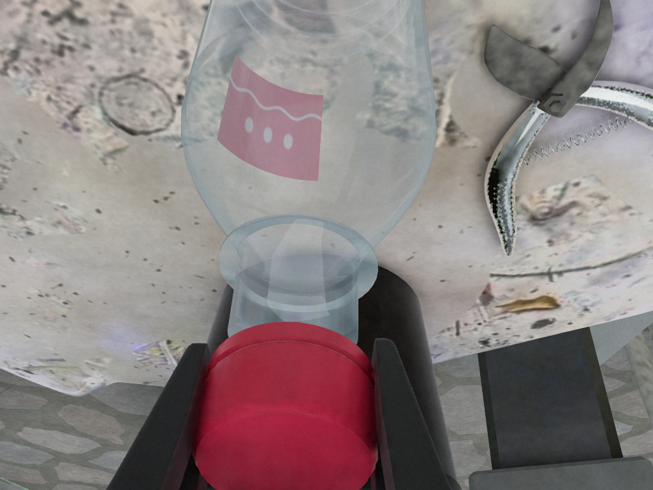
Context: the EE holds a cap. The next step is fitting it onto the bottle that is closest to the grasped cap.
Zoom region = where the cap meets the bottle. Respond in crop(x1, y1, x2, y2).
crop(170, 210, 450, 490)
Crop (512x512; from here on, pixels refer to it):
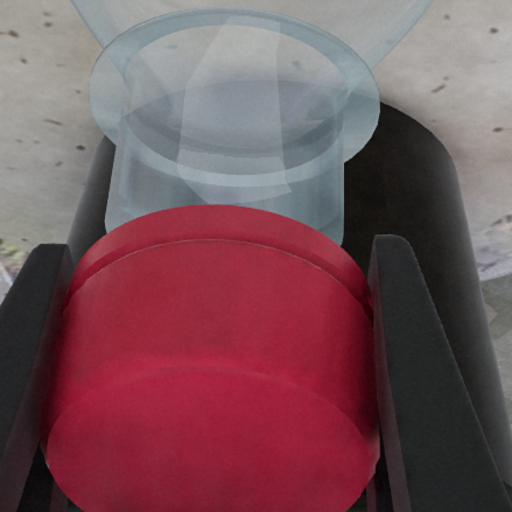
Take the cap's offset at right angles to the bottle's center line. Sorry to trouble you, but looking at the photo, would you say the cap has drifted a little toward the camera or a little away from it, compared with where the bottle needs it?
away
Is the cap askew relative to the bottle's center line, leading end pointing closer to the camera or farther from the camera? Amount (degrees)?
farther, 14 deg
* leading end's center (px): [221, 312]
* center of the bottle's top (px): [224, 232]
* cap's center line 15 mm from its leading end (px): [210, 439]
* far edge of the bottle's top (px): [219, 287]
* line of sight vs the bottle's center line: 61 deg
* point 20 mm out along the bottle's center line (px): [208, 419]
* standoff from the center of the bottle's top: 0.0072 m
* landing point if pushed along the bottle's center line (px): [225, 251]
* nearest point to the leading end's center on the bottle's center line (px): [219, 295]
